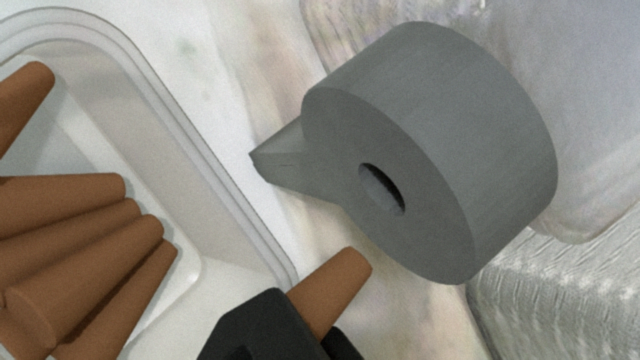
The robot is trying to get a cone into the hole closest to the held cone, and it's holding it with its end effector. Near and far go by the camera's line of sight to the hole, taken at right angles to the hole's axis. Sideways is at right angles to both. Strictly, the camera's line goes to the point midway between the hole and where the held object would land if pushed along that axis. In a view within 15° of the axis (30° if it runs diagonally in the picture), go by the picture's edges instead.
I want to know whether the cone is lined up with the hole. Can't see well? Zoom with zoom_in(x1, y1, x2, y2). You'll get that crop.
zoom_in(240, 90, 510, 360)
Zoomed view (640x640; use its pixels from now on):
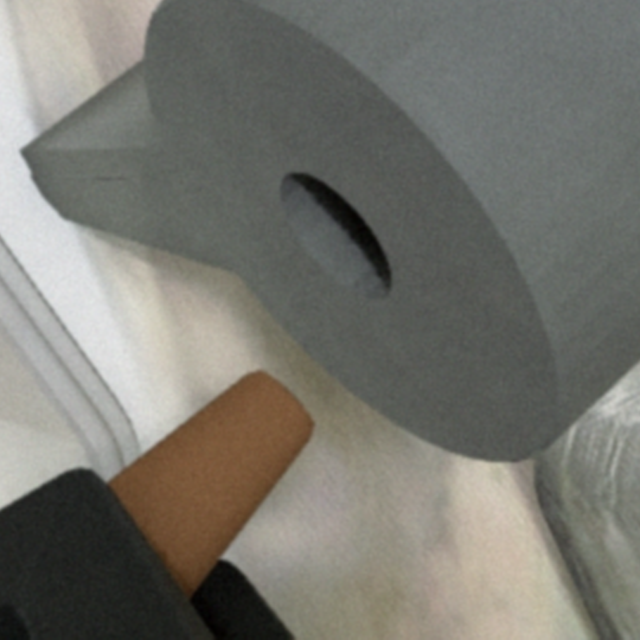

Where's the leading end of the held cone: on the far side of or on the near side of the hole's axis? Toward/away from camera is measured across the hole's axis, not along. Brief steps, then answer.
Leading end at [289, 395], hole at [335, 236]
Gap along the axis ≈ 13.9 mm
Pushed straight in, it lands at [401, 298]
Its miss has a component of 10.0 px to the near side
Scale that way ≈ 4.51 px/mm
Offset = 10.0 / 4.51 = 2.2 mm
=> near side

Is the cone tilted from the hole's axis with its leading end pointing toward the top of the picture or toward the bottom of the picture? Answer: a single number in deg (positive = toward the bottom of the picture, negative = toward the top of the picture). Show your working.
Leading end at [289, 395]
10 mm back along its center line: [207, 477]
If it were straight, that would be at [204, 468]
The difference has a component of 9.7 px toward the bottom of the picture
At about 11.89 px/mm, that's 9.7 / 11.89 = 0.8 mm
Its rear end leans asin(0.8 / 10) = 5° that way, so its leading end points toward the top of the picture
=> -5

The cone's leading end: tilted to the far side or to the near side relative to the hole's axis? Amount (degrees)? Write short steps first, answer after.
If it were straight, the cone would be seen about 71° from end-on
It's seen about 83° from end-on
Its rear end leans 83 - 71 = 12° to the far side, so its leading end points to the near side
=> 12° to the near side

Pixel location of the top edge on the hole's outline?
[283, 176]

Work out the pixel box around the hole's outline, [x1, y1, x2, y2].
[280, 171, 392, 300]

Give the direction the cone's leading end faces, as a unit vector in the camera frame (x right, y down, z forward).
[0.71, -0.69, 0.16]

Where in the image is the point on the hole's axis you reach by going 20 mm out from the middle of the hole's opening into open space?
[171, 372]

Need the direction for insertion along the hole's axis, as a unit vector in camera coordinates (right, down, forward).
[0.73, -0.58, 0.35]
